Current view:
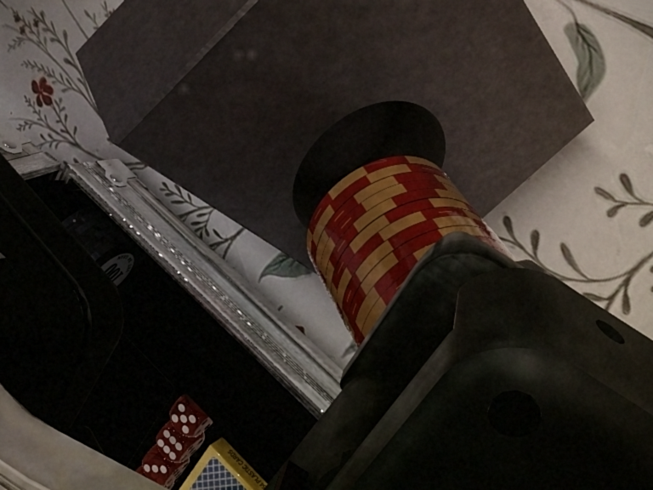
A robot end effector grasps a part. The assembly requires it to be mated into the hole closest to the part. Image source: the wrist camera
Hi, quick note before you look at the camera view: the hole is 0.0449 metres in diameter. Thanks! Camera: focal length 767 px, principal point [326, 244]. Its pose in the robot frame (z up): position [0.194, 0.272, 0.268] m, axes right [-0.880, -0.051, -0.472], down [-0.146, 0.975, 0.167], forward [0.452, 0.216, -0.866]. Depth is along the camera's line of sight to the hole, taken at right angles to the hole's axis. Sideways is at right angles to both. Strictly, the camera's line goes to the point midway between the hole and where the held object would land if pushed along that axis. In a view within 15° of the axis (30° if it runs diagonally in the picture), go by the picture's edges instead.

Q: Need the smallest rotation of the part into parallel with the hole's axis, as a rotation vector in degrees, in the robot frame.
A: [-2, -3, 0]
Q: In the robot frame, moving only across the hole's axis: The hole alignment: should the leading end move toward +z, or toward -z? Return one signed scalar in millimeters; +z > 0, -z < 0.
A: -4
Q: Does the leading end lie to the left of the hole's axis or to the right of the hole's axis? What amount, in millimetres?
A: left, 5 mm
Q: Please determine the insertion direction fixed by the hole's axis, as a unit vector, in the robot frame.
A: [0.75, -0.46, -0.48]
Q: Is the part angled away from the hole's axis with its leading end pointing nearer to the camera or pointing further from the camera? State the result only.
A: further
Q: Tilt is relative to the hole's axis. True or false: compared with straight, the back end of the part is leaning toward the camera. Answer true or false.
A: true
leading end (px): [381, 223]
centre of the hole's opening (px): [371, 175]
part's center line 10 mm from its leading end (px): [398, 248]
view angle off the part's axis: 46 degrees
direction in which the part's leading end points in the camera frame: [-0.35, -0.62, 0.70]
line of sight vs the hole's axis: 47 degrees
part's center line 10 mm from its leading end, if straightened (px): [400, 249]
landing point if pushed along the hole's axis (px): [351, 182]
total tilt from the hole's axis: 4 degrees
